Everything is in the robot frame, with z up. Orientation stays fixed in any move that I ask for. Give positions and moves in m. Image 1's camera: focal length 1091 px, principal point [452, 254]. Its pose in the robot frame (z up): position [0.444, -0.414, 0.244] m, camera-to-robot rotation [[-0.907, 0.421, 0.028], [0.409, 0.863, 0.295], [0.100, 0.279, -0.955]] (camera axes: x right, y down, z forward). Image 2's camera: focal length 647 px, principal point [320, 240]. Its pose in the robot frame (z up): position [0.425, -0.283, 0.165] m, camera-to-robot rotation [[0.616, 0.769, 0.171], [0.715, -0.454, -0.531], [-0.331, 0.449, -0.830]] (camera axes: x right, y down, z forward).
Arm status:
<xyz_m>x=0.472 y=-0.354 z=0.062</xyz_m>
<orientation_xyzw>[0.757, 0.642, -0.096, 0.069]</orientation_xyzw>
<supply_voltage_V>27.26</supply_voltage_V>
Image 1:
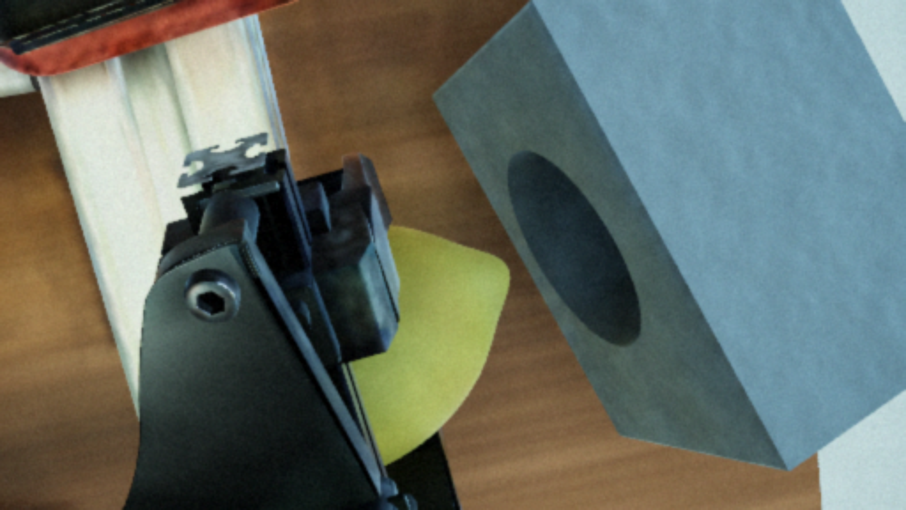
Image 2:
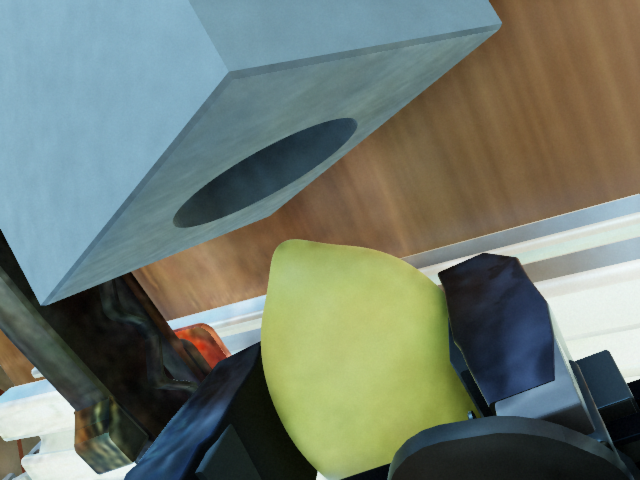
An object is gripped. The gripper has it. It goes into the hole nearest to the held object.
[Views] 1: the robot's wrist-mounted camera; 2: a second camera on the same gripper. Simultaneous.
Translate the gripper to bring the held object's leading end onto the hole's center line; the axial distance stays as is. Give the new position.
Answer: x=0.472 y=-0.350 z=0.060
